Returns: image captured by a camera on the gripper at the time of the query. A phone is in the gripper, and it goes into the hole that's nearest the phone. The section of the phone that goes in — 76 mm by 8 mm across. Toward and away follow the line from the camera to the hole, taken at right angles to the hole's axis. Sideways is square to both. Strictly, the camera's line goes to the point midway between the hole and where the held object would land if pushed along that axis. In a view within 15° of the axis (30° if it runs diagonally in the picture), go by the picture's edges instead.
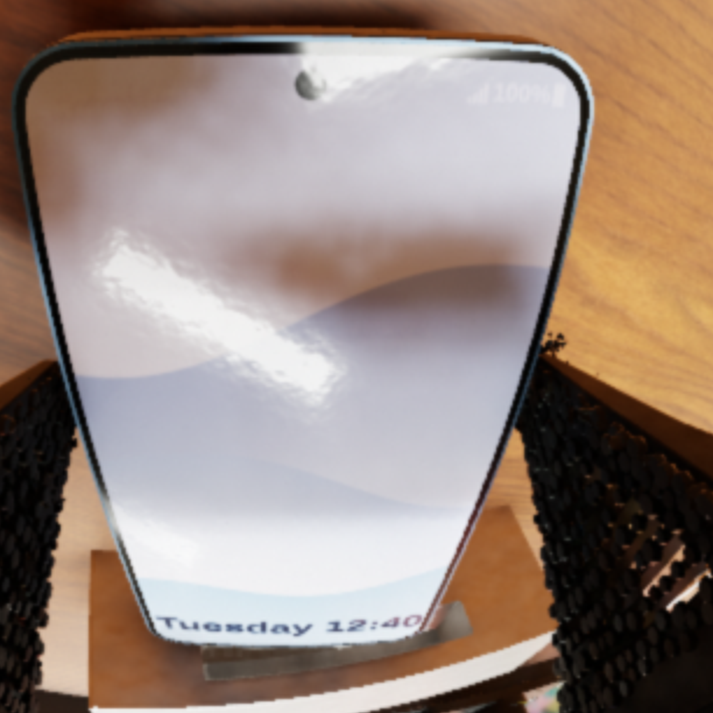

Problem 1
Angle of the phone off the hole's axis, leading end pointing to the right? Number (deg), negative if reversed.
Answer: 6

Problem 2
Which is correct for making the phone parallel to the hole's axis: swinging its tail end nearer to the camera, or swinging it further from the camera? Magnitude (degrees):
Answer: 1 degree nearer

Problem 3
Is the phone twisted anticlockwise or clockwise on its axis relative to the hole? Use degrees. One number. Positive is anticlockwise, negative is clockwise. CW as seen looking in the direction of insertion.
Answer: -10

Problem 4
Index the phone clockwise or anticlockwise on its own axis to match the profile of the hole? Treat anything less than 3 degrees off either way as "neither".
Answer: anticlockwise

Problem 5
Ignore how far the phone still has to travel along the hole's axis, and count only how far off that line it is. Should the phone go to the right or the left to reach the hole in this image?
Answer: The right

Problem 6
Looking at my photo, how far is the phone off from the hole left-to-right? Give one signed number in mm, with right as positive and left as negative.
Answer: -15.8 mm
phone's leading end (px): (287, 636)
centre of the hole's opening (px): (343, 644)
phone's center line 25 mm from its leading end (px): (289, 600)
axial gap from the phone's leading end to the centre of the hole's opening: 4.4 mm
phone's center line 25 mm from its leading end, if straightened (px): (298, 605)
